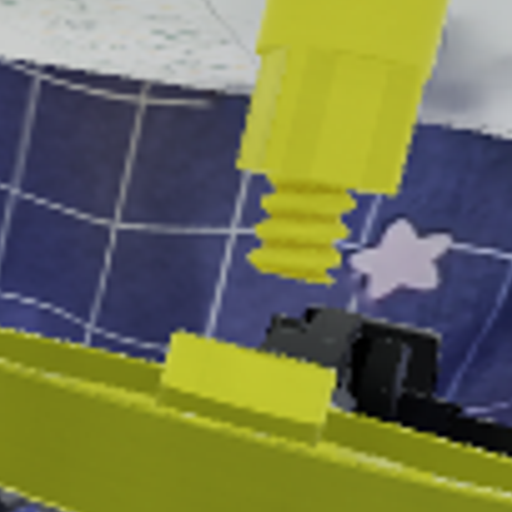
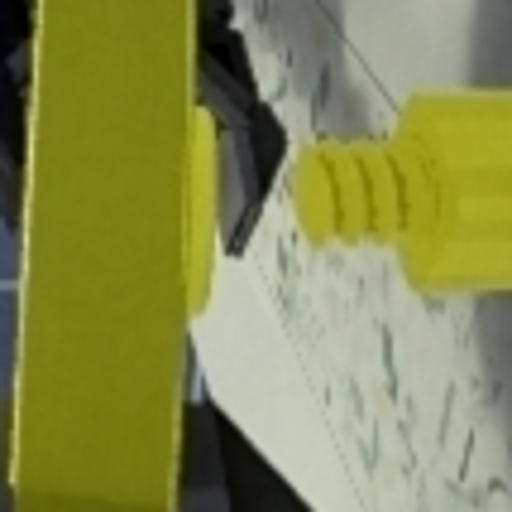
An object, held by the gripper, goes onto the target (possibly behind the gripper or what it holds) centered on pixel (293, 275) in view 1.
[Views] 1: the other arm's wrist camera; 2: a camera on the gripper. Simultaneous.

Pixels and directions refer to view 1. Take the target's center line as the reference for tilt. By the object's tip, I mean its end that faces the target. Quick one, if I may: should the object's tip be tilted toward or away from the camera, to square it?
Toward
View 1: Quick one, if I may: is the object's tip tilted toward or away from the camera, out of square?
Away
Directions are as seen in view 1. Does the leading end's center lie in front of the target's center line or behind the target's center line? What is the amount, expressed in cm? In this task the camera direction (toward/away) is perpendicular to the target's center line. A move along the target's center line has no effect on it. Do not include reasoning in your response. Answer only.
0.25 cm in front
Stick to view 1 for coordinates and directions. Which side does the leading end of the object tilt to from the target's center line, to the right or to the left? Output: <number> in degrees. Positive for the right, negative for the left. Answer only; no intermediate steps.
1.2
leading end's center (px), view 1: (254, 350)
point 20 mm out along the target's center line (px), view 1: (275, 352)
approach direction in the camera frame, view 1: [0.19, -0.97, -0.16]
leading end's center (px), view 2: (204, 211)
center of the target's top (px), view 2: (307, 195)
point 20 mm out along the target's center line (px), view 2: (212, 197)
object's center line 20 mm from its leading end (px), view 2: (106, 206)
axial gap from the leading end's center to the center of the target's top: 2.03 cm
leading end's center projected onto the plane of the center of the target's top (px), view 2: (300, 208)
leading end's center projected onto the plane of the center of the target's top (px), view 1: (272, 271)
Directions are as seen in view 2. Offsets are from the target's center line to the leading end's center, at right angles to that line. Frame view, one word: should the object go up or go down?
up
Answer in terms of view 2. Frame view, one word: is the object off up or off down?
down
